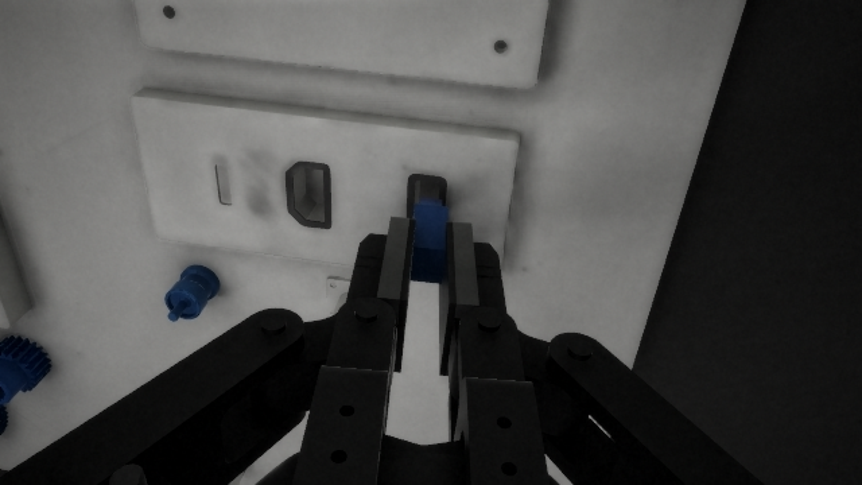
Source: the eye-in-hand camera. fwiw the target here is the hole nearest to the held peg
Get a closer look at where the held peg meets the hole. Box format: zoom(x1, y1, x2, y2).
zoom(360, 170, 530, 340)
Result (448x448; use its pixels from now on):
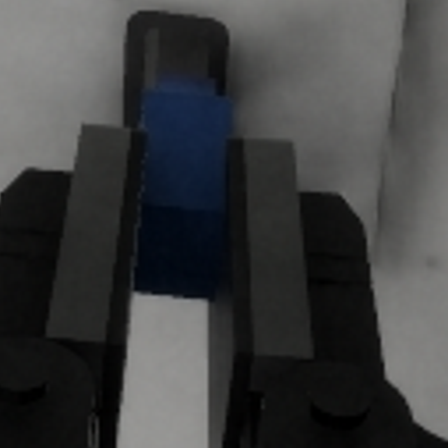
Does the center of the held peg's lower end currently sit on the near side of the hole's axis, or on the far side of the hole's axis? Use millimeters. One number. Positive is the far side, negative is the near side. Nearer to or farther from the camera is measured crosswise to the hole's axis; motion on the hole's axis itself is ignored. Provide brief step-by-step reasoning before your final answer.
Leading end at (178, 150), hole at (172, 106)
Gap along the axis ≈ 6.5 mm
Pushed straight in, it lands at (187, 122)
Its miss has a component of 10.0 px to the far side
Scale that way ≈ 7.46 px/mm
Offset = 10.0 / 7.46 = 1.3 mm
=> +1.3
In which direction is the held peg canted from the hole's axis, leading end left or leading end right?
left
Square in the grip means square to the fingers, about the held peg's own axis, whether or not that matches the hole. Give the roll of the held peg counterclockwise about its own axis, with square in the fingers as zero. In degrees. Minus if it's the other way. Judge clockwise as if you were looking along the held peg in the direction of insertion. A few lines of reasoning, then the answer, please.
Across its leading end, its midline runs from (150, 147) to (207, 153)
Square in the fingers, that would run from (150, 148) to (207, 152)
So it's rolled about 1° clockwise
=> -1
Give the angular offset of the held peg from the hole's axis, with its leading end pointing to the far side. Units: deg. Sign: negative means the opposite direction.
+11
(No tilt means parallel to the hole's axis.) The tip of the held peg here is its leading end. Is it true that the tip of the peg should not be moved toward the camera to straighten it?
No
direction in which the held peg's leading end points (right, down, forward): [0.00, -0.40, 0.92]
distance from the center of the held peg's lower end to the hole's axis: 2.6 mm
